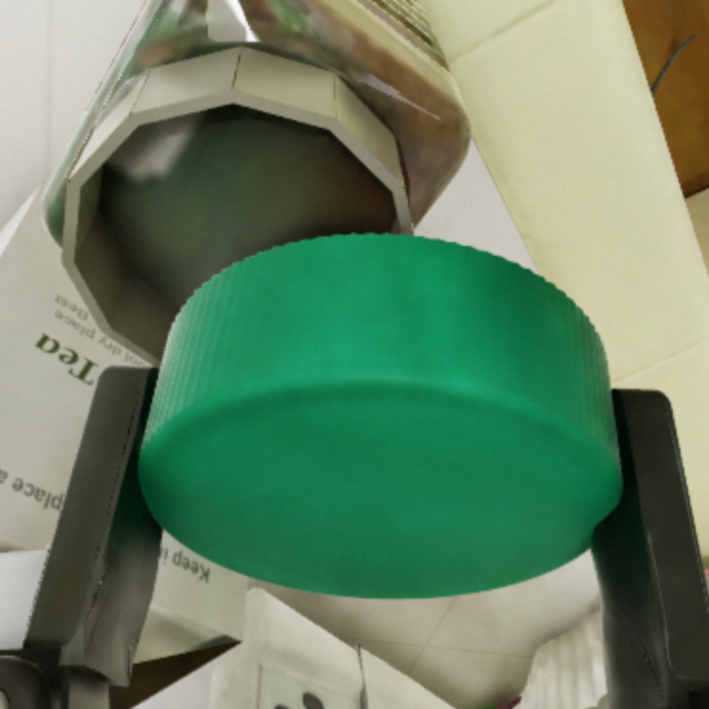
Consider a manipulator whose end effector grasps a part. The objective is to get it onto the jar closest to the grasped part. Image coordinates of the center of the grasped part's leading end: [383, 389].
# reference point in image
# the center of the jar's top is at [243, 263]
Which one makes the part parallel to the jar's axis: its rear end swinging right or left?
Right
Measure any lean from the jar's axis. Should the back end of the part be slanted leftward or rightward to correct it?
It should be slanted rightward.
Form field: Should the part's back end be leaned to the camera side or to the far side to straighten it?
The back end should be leaned 12.3° to the camera side.
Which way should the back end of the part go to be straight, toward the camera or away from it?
Toward the camera, by 12.3°.
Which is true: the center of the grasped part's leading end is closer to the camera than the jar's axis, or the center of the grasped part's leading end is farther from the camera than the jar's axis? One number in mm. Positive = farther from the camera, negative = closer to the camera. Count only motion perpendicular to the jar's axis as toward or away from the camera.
8.3
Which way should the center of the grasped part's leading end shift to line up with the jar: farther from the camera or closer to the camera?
Closer
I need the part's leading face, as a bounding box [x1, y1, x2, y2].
[168, 232, 607, 489]
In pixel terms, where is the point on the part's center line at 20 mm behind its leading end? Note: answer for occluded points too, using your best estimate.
[377, 508]
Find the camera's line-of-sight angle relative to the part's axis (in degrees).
55.4°
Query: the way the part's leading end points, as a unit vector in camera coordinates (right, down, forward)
[0.06, -0.78, 0.63]
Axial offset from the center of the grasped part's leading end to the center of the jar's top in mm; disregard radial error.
22.0 mm
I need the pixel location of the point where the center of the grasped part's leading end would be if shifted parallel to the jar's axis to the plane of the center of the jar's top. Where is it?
[375, 303]
